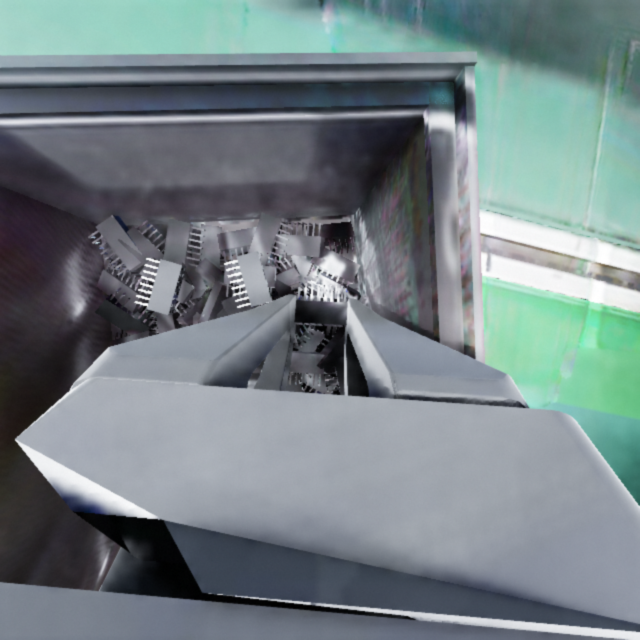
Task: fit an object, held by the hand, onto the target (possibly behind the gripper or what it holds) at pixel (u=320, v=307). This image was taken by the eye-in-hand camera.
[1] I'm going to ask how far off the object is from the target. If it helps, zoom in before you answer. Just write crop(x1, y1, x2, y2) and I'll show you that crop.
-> crop(280, 240, 390, 350)
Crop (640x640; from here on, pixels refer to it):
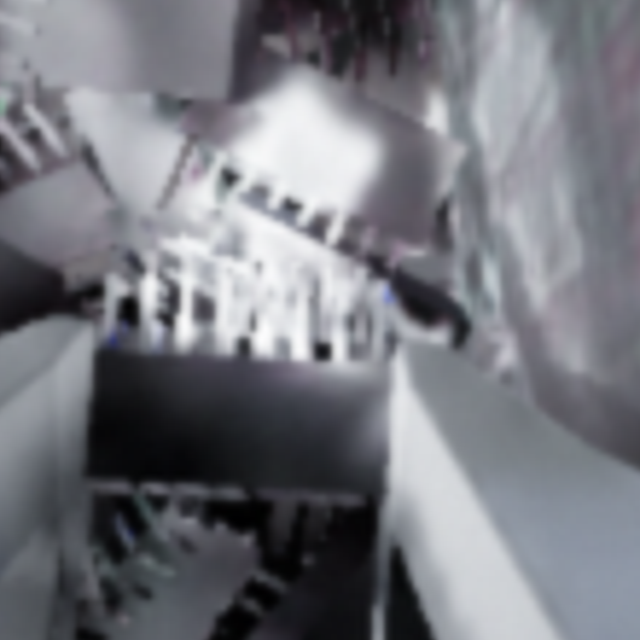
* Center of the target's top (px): [233, 394]
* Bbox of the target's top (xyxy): [83, 322, 381, 465]
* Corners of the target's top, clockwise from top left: [92, 322], [381, 344], [372, 465], [83, 444]
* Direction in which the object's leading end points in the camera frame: [0.15, 0.16, 0.98]
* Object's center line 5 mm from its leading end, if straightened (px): [253, 396]
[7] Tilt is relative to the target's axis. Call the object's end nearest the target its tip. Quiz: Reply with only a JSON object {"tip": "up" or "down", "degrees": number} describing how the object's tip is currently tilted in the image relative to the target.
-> {"tip": "down", "degrees": 13}
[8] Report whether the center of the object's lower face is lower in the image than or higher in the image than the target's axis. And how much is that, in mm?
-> Higher, 0.1 mm
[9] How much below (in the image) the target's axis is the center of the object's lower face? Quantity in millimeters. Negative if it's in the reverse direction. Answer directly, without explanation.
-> -0.1
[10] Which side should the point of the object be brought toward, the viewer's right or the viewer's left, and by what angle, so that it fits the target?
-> The viewer's left, 13°
